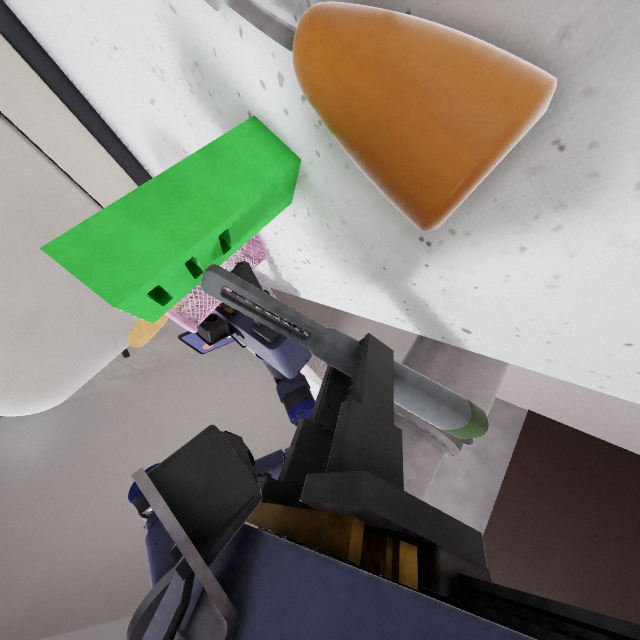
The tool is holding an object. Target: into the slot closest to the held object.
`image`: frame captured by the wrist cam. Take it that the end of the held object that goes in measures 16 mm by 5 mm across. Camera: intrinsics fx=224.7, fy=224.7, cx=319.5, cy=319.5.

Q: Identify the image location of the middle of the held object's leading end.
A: [204, 275]

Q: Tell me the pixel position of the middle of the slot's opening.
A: [195, 267]

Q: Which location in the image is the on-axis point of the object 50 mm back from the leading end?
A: [304, 331]

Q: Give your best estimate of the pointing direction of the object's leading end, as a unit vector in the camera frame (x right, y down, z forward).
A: [-0.83, -0.49, -0.27]

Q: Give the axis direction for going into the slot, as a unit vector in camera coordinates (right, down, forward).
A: [-0.75, -0.65, -0.08]

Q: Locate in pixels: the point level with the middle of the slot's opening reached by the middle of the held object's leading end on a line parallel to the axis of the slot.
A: [195, 267]

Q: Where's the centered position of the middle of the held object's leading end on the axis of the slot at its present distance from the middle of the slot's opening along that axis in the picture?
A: [204, 275]

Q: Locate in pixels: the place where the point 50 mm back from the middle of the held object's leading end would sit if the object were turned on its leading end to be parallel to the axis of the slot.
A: [293, 351]

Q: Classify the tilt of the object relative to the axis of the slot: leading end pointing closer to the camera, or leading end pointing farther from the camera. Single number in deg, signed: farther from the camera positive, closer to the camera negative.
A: -10

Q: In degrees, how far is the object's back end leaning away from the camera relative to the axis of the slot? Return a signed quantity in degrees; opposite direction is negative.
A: 10

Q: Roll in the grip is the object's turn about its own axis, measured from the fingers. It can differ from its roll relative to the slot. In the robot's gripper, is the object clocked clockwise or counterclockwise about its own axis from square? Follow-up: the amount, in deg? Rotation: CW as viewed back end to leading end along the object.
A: Counterclockwise, 1 deg

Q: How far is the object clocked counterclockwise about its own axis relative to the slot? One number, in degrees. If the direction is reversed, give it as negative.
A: -26

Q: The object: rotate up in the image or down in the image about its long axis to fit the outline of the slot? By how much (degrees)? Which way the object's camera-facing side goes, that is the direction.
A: Down, 26 deg

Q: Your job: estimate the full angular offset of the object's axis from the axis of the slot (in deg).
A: 15 deg
